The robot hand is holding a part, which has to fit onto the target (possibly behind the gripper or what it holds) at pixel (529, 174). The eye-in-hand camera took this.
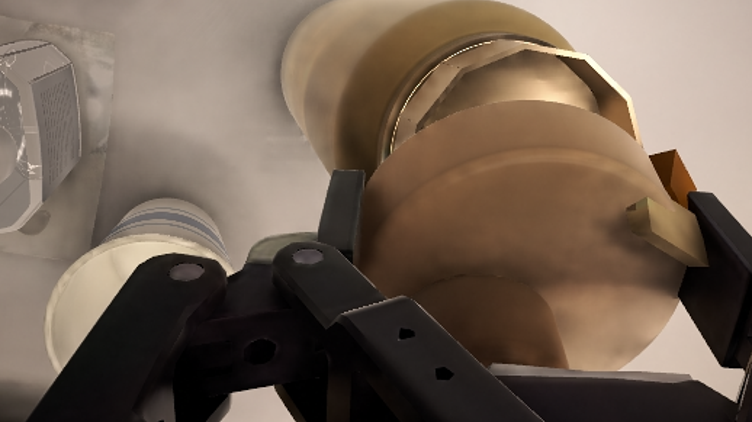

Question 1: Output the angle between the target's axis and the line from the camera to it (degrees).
27°
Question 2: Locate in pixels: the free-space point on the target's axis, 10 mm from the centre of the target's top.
x=545, y=183
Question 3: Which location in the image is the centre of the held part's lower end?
x=506, y=237
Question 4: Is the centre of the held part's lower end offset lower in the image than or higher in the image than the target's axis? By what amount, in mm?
lower, 12 mm
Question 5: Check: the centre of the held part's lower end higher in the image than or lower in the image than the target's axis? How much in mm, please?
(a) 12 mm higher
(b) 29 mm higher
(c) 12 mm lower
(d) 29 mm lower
c
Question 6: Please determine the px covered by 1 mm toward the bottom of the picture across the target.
3.7
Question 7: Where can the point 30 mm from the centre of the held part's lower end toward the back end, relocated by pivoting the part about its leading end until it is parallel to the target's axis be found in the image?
x=561, y=283
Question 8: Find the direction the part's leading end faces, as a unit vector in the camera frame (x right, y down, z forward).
[-0.08, -0.55, 0.83]
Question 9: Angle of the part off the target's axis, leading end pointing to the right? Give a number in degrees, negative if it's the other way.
10
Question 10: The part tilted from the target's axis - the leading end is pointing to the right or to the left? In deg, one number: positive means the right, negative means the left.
10
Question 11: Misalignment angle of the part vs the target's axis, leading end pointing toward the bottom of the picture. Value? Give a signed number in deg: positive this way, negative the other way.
-19
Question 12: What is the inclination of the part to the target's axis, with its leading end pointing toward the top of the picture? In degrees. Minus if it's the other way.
19
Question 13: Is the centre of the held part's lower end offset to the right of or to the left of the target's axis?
left
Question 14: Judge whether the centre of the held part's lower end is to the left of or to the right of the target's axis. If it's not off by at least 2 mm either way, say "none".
left
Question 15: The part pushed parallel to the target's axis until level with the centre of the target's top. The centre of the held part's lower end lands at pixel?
x=486, y=221
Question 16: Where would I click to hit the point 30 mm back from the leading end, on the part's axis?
x=532, y=325
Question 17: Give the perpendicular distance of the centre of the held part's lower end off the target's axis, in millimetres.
16 mm
